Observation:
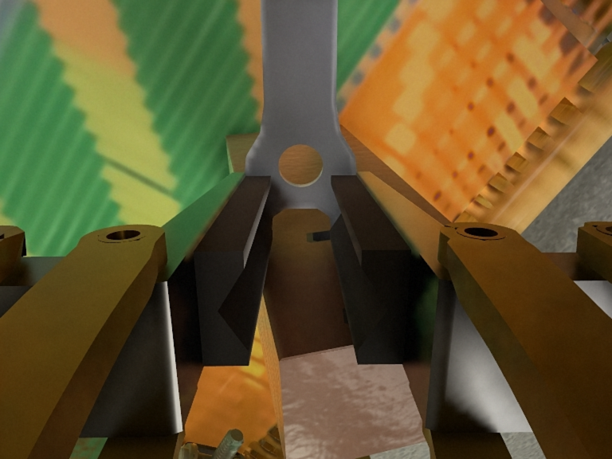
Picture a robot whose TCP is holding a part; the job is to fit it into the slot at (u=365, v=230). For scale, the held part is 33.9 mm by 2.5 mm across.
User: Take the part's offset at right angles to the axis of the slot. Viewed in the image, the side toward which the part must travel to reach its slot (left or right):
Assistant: Right
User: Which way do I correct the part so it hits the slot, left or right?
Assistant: right
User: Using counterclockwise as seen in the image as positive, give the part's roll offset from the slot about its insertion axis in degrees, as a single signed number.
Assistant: -13
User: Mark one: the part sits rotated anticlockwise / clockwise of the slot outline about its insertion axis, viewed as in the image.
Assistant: clockwise
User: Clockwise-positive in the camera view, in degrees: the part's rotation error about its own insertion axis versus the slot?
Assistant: 13°
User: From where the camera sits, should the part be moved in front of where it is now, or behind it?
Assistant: behind
